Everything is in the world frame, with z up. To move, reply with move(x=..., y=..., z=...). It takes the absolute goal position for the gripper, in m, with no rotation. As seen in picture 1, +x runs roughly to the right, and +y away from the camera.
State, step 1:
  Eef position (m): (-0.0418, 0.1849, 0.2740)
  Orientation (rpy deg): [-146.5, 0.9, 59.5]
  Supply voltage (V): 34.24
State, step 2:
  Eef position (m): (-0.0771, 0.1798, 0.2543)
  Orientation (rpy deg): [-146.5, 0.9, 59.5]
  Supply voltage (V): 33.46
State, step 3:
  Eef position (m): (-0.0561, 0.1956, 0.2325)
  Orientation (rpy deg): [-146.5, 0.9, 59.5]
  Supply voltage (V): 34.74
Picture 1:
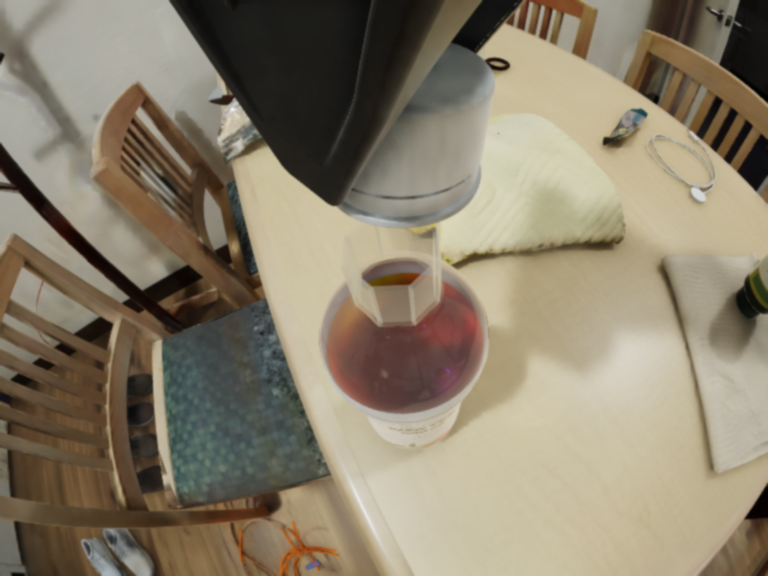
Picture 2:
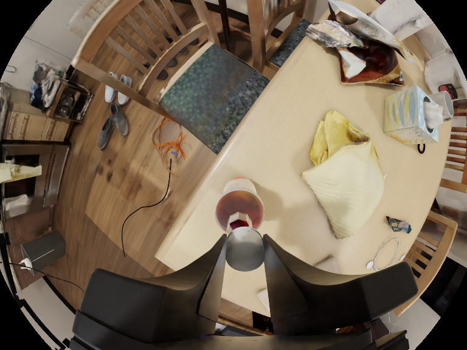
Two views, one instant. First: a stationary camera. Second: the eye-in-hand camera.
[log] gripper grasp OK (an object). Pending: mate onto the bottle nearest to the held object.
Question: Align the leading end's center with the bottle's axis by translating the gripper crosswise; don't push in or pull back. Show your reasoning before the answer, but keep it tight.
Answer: Now at (-0.0561, 0.1956, 0.2325)
Move by (-0.0046, -0.0031, 0.0000)
x: -0.0561 - 0.0046 = -0.0607
y: 0.1956 - 0.0031 = 0.1925
z: 0.2325 + 0.0000 = 0.2325
=> move(x=-0.0607, y=0.1925, z=0.2325)
